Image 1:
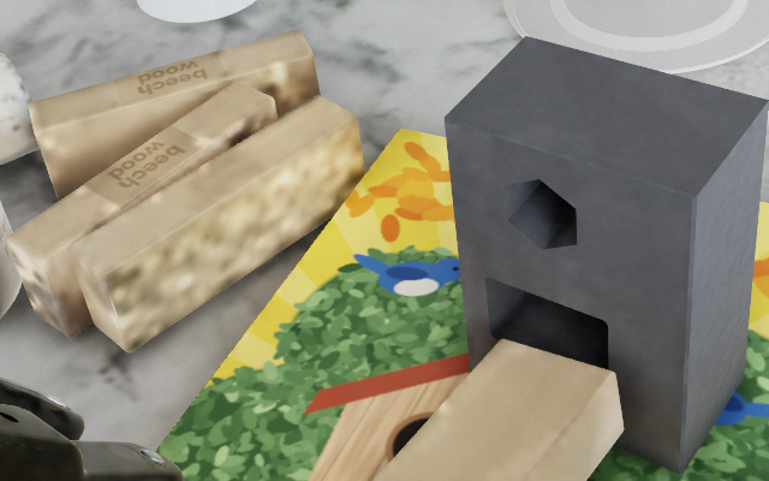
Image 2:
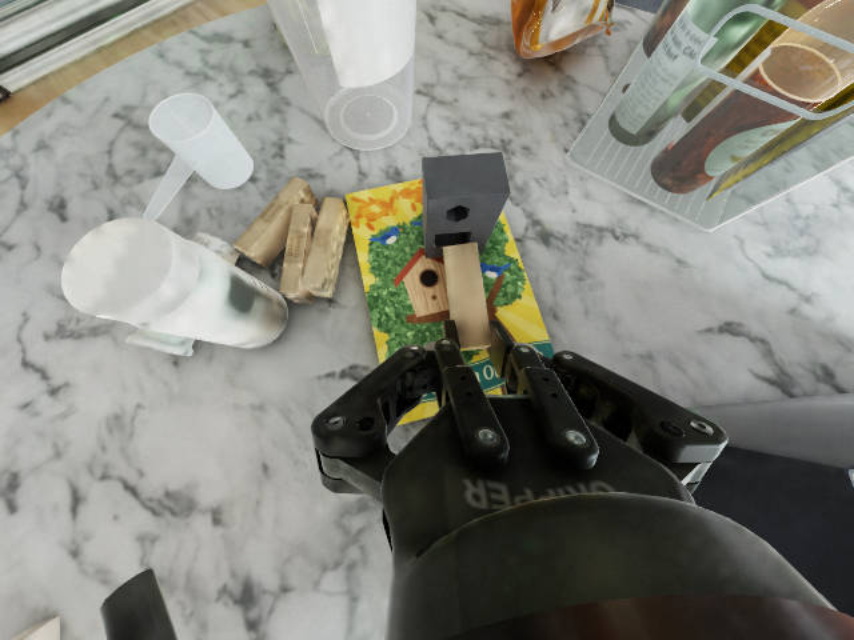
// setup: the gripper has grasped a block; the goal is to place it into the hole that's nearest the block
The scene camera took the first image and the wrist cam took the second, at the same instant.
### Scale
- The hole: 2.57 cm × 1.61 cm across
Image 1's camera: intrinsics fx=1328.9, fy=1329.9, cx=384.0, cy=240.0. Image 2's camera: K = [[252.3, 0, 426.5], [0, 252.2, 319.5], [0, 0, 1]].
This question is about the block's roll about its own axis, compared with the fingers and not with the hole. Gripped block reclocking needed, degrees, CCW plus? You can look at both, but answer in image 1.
-8°

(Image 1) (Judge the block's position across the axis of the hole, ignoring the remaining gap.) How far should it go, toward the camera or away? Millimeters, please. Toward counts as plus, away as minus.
+4 mm

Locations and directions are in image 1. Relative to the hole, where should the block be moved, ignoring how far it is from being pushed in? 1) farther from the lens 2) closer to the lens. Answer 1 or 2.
2

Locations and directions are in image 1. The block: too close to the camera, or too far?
Too far

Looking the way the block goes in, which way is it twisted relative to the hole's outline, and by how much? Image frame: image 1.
Counterclockwise, 8°

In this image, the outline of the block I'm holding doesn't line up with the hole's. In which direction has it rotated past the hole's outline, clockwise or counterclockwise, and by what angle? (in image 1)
Counterclockwise, 8°.

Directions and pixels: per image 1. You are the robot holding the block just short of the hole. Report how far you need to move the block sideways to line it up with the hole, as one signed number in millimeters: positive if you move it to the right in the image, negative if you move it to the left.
-8 mm
